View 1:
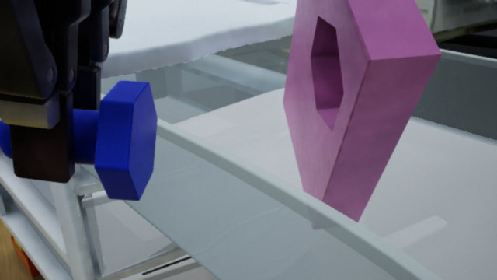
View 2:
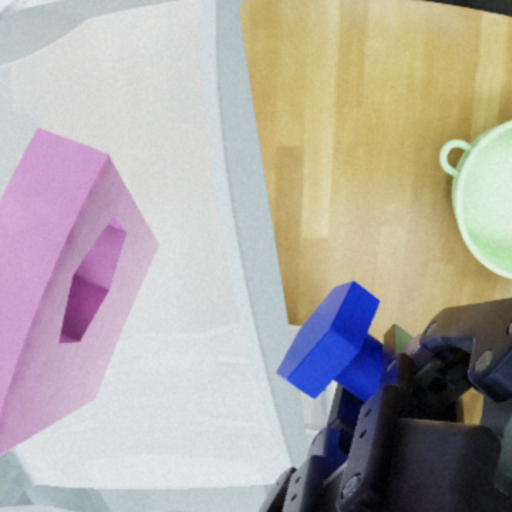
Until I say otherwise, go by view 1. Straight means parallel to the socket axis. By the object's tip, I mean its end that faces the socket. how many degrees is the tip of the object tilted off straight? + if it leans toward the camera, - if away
+8.2°
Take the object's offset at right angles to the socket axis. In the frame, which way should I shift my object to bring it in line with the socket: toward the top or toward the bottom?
top
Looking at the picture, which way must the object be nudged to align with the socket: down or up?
Up
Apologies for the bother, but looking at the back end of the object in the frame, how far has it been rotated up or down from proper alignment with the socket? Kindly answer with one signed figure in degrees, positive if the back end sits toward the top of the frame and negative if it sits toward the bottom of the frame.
+8.7°
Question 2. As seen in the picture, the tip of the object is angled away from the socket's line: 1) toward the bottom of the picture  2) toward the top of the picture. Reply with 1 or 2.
1
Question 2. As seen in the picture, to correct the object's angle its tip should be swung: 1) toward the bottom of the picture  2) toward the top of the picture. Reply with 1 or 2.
2
